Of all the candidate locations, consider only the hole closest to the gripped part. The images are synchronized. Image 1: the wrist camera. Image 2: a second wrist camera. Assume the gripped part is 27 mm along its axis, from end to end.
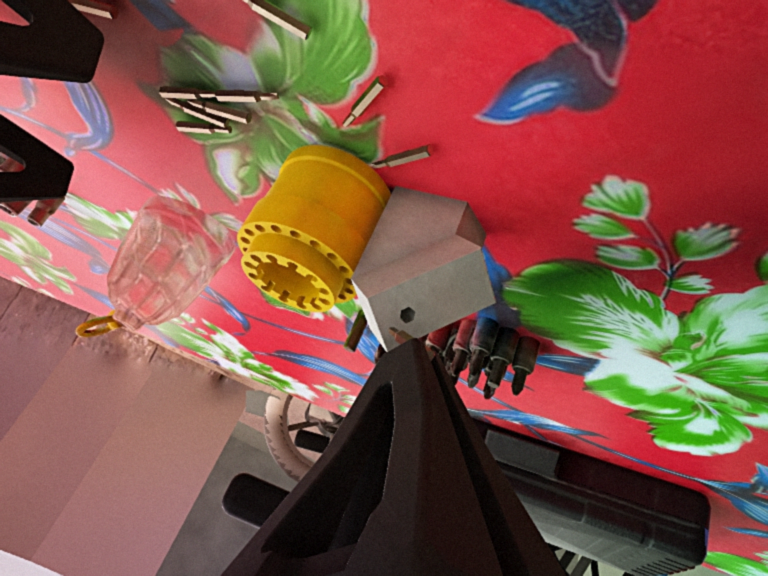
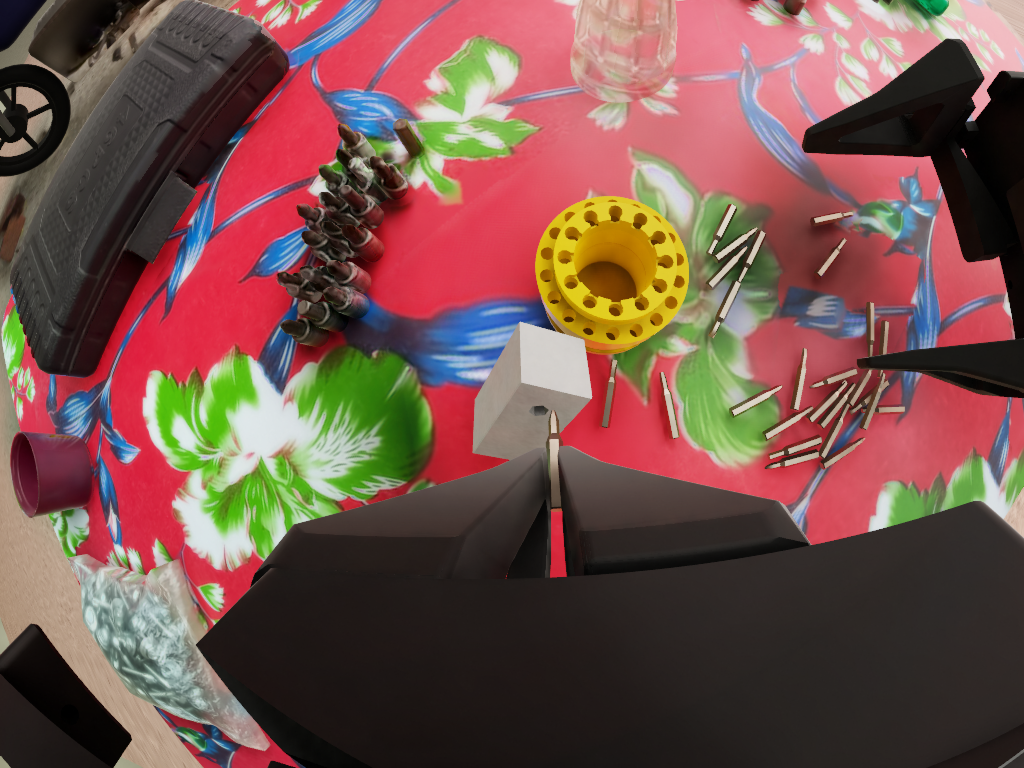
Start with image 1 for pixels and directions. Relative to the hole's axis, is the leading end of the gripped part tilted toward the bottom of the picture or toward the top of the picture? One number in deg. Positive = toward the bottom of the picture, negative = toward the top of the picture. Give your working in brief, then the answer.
Leading end at [389, 328]
10 mm back along its center line: [402, 338]
If it were straight, that would be at [399, 341]
The difference has a component of 2.3 px toward the top of the picture
At about 3.05 px/mm, that's 2.3 / 3.05 = 0.8 mm
Its back end leans asin(0.8 / 10) = 5° that way, so its leading end points toward the bottom of the picture
Answer: 5
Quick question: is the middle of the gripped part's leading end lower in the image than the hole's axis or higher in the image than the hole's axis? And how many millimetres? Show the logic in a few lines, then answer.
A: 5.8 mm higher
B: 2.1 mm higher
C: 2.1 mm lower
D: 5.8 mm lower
Leading end at [389, 328], hole at [407, 315]
Gap along the axis ≈ 4.7 mm
Pushed straight in, it lands at [385, 323]
Its miss has a component of 6.0 px toward the bottom of the picture
Scale that way ≈ 2.84 px/mm
Offset = 6.0 / 2.84 = 2.1 mm
Answer: C
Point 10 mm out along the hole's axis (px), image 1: [417, 326]
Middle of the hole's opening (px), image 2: [538, 410]
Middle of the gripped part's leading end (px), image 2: [553, 410]
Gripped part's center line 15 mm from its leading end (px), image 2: [555, 464]
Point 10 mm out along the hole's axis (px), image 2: [540, 441]
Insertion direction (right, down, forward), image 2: [-0.01, -0.80, 0.60]
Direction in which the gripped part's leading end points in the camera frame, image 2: [0.00, -0.87, 0.49]
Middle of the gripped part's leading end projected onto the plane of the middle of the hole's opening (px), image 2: [552, 396]
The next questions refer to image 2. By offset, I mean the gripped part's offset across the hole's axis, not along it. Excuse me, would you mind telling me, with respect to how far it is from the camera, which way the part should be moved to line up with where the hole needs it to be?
Farther from the camera
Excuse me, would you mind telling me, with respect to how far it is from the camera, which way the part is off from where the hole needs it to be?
Too near the camera
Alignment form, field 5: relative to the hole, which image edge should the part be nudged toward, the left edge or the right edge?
Left edge
